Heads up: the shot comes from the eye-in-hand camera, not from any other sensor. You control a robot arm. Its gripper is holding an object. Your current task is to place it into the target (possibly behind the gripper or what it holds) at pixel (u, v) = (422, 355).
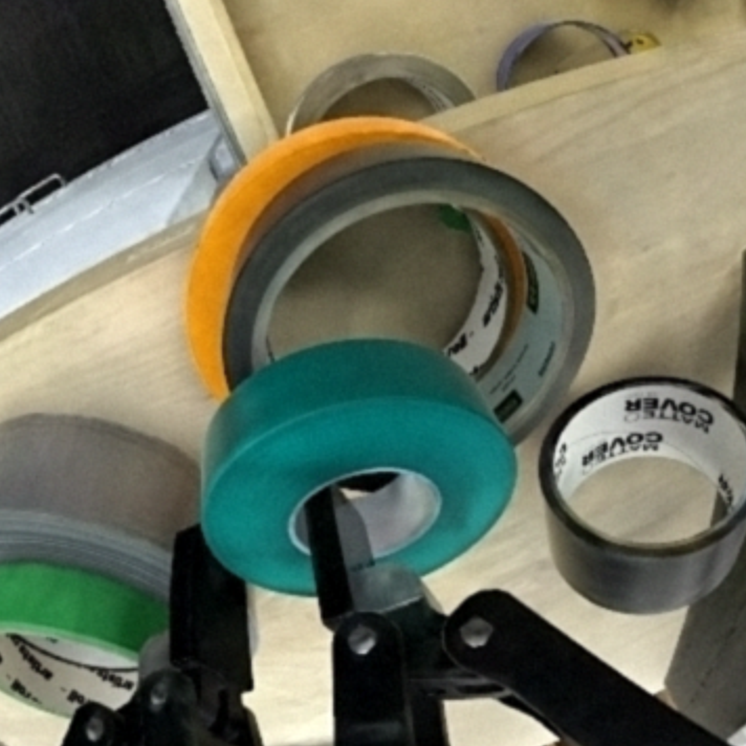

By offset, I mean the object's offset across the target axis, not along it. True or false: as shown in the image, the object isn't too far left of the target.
False
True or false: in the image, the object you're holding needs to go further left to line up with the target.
False
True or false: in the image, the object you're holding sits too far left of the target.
True
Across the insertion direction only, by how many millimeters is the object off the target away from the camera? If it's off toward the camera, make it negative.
+18 mm
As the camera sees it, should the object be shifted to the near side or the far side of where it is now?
the near side
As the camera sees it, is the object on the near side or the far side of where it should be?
the far side
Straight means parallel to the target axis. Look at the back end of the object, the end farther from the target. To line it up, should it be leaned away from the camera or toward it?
Toward it
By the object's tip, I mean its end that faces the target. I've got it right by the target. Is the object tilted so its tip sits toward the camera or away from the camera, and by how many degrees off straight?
Tip toward the camera, 4°
